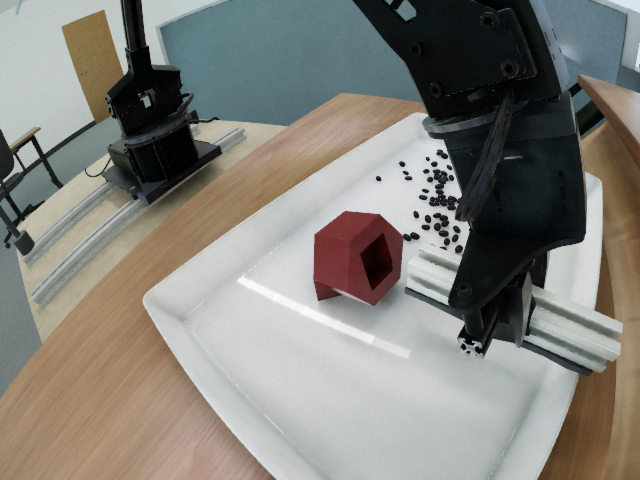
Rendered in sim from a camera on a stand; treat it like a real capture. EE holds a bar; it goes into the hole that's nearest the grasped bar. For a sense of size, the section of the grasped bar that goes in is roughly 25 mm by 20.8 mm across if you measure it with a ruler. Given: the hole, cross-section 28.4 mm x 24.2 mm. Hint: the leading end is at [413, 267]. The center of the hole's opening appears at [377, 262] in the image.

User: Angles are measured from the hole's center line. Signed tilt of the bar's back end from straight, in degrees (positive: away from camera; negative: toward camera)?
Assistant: +15°
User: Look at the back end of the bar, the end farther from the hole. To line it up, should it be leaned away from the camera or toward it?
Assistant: Toward it
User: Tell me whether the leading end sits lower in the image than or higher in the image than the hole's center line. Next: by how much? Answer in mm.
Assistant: higher, 1.7 mm
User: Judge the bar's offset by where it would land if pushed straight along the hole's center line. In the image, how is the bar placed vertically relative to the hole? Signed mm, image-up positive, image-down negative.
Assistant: +1.7 mm
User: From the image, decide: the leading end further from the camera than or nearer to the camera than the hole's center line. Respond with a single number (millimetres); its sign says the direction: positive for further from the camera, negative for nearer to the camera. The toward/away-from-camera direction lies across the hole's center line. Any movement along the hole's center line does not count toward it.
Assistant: 3.2
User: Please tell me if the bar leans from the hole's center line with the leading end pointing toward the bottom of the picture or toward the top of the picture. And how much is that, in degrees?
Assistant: up, 9 deg
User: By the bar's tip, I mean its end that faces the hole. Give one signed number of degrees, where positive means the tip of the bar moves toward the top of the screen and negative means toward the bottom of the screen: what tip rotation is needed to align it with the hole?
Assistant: -9
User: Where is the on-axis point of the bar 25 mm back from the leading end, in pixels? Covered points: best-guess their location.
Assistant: [453, 284]
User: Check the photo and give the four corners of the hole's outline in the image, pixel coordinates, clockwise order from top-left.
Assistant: [358, 255], [383, 232], [394, 268], [372, 291]
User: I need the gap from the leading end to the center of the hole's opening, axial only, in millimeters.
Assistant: 24.6 mm
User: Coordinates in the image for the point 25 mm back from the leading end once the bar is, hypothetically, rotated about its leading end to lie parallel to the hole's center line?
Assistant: [451, 276]
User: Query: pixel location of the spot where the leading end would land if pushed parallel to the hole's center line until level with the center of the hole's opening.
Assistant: [381, 260]
